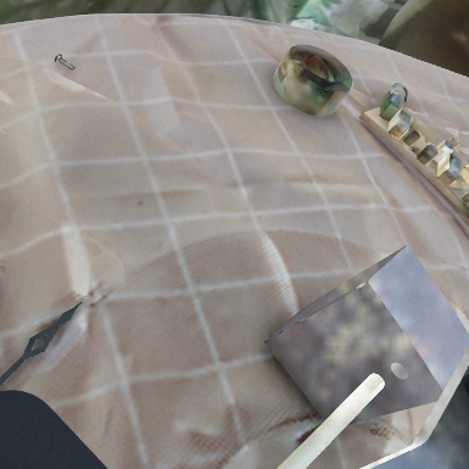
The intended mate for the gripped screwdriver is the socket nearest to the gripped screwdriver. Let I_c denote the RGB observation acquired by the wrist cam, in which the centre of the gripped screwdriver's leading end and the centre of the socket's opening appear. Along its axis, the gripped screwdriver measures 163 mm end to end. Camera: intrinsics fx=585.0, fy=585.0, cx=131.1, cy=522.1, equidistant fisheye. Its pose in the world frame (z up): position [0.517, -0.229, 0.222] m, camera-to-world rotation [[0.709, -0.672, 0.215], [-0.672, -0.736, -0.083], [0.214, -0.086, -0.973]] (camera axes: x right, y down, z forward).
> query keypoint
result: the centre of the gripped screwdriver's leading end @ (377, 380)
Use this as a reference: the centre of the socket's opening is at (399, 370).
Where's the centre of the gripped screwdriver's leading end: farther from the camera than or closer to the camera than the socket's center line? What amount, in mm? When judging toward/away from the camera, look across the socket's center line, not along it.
closer, 0.1 mm

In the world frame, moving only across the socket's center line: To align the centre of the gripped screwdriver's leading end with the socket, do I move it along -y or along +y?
-y

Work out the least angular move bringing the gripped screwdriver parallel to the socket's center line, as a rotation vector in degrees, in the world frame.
[0, 0, -1]

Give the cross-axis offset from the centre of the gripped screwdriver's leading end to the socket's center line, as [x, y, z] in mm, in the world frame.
[0.0, -3.5, 0.8]

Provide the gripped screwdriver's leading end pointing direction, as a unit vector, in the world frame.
[1.00, 0.01, 0.00]
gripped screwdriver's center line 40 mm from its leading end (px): (312, 452)
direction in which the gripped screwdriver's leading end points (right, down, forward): [0.70, -0.68, 0.21]
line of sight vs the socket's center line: 49 degrees

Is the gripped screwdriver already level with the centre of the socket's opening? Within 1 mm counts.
no
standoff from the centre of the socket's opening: 10.8 mm
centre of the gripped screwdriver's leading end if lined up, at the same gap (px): (384, 387)
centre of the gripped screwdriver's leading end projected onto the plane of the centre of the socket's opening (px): (392, 364)
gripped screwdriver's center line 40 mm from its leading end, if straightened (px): (312, 451)
